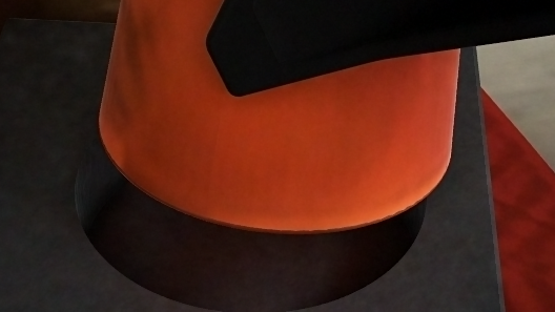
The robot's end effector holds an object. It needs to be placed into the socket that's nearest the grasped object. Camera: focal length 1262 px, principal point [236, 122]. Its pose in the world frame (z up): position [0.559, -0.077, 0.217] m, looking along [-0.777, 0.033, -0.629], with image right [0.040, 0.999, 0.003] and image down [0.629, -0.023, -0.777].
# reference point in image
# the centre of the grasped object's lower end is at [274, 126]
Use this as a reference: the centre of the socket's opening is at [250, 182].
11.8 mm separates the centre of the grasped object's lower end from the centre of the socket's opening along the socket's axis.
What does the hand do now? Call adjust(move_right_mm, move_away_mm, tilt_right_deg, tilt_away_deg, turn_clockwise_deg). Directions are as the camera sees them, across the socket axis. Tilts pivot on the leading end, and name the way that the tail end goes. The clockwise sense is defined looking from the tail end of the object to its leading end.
adjust(-4.9, -4.6, -3, -6, 0)
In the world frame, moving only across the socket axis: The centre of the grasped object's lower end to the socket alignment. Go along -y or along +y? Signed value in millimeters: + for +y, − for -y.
-5.2
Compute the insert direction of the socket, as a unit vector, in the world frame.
[0.00, 0.00, -1.00]
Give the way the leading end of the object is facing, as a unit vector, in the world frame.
[0.10, -0.06, -0.99]
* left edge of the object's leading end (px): [98, 114]
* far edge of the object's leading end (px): [274, 40]
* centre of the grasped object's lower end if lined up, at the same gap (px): [251, 140]
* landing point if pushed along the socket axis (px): [273, 169]
